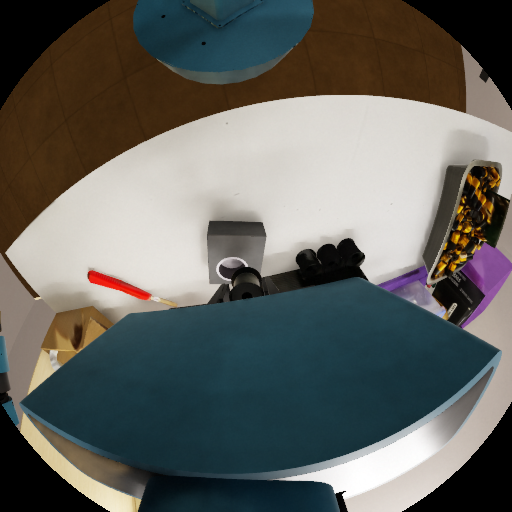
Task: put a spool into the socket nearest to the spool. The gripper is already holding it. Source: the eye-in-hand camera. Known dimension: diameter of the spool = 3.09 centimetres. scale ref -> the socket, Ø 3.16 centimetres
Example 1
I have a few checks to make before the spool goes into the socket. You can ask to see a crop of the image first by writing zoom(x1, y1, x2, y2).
zoom(190, 220, 300, 330)
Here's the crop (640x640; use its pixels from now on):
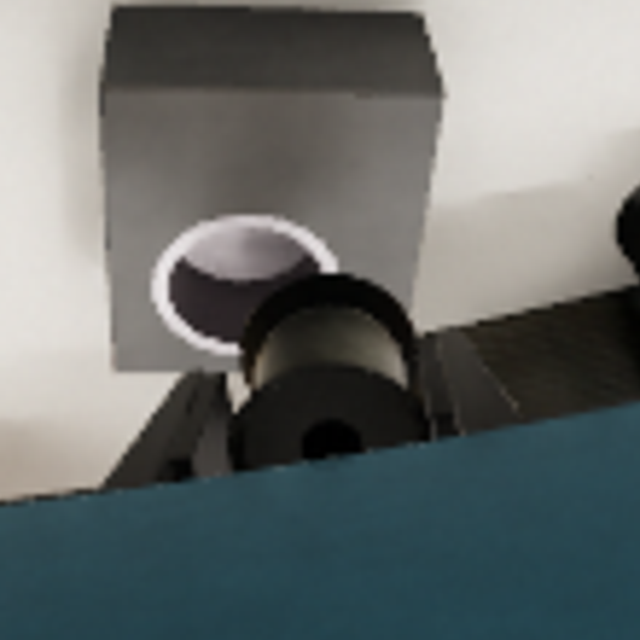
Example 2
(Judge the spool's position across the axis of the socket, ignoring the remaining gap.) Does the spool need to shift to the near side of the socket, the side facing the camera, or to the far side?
far
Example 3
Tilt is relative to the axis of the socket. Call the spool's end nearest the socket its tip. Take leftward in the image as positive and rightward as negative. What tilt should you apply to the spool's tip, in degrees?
3.3°
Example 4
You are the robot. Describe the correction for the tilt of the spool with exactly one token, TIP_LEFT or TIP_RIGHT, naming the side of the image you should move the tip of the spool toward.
TIP_LEFT
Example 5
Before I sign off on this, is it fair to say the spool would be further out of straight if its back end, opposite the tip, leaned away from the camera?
No
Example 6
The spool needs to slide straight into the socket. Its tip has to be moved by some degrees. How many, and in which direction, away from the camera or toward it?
19.0 degrees, toward the camera.
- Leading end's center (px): (329, 355)
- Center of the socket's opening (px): (246, 289)
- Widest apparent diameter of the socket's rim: 159 px
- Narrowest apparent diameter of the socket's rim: 118 px
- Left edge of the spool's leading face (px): (239, 359)
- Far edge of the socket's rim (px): (252, 345)
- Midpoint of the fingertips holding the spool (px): (332, 421)
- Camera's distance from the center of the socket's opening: 23.5 cm
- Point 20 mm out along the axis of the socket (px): (250, 360)
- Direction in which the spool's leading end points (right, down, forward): [-0.05, -0.33, 0.94]
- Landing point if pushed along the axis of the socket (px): (316, 239)
